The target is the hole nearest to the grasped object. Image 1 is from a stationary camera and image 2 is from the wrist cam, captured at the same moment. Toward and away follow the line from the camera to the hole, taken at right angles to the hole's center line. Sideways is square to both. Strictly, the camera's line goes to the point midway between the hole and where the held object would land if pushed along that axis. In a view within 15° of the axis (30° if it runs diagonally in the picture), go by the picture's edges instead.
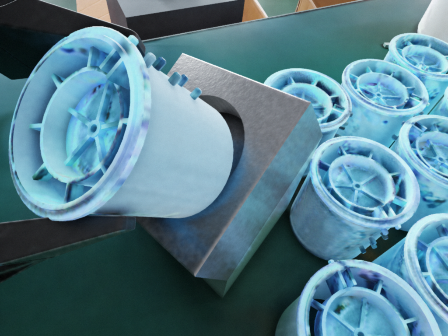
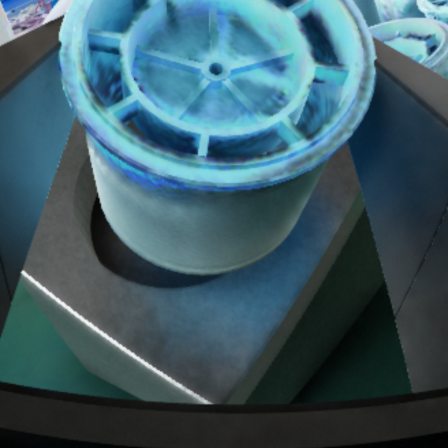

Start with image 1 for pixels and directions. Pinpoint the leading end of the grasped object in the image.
(180, 157)
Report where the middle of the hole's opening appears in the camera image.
(189, 146)
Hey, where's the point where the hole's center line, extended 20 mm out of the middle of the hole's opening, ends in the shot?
(163, 126)
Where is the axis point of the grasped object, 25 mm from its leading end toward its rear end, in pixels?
(139, 144)
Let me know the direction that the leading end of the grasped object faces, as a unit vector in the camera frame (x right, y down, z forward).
[0.45, 0.17, 0.87]
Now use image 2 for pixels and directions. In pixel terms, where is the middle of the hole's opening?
(174, 190)
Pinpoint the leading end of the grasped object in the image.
(201, 177)
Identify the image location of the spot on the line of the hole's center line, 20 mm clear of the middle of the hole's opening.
(159, 150)
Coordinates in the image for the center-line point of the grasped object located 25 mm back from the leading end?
(208, 125)
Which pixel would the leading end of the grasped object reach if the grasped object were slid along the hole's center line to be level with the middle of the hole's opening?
(204, 188)
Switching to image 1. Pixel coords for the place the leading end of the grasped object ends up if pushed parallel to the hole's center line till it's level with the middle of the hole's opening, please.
(187, 163)
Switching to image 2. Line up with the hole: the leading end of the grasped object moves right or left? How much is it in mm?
8 mm left
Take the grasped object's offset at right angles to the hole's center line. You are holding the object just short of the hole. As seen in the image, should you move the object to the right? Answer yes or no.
No
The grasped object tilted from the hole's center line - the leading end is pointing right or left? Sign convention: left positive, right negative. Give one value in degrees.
9
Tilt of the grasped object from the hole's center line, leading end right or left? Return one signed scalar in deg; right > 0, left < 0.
-9
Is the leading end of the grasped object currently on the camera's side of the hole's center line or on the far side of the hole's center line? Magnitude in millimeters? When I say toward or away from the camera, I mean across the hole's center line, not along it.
2 mm to the camera's side
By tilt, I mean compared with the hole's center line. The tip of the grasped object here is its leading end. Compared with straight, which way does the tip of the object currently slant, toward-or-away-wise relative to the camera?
Away from the camera
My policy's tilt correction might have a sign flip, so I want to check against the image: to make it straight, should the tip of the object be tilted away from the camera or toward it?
The tip should be tilted toward the camera.
